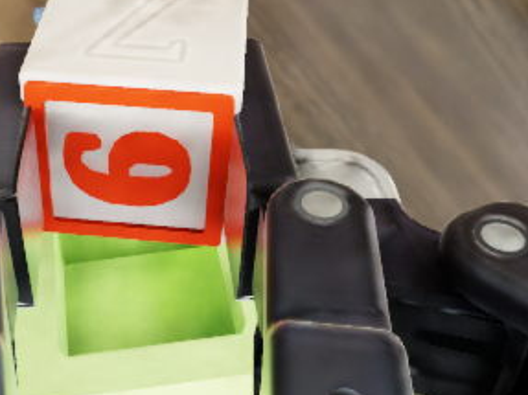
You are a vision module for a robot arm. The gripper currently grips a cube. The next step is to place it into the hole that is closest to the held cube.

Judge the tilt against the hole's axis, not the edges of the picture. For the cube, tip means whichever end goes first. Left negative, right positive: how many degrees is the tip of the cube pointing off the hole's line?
-4°
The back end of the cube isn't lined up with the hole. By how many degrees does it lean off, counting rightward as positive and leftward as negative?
+4°
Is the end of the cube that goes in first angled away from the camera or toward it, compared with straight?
toward
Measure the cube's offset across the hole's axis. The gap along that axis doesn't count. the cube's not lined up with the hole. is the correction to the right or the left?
to the left
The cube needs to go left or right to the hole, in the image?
Left
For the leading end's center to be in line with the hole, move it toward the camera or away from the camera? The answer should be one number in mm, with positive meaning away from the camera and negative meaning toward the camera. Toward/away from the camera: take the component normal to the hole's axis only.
-5
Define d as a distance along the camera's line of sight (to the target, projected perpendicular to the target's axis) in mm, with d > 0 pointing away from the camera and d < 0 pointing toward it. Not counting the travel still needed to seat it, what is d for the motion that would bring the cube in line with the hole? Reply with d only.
-5
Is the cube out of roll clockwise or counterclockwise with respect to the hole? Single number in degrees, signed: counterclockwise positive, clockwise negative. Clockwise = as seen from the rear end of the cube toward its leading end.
-13
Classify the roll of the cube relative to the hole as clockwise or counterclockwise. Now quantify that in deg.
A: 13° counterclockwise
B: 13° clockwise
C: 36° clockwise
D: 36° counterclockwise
B
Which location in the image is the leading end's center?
(139, 177)
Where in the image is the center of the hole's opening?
(143, 269)
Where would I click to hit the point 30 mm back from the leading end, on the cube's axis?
(139, 25)
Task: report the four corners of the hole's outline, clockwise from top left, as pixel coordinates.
(52, 214), (215, 193), (248, 332), (58, 358)
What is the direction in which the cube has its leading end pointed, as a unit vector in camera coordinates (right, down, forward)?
[0.00, 0.78, 0.63]
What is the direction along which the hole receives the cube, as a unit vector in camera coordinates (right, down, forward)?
[0.06, 0.73, 0.68]
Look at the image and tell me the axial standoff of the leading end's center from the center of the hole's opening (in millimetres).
19 mm
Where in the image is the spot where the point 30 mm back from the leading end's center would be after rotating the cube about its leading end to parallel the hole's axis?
(125, 33)
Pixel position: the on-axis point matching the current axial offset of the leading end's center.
(136, 199)
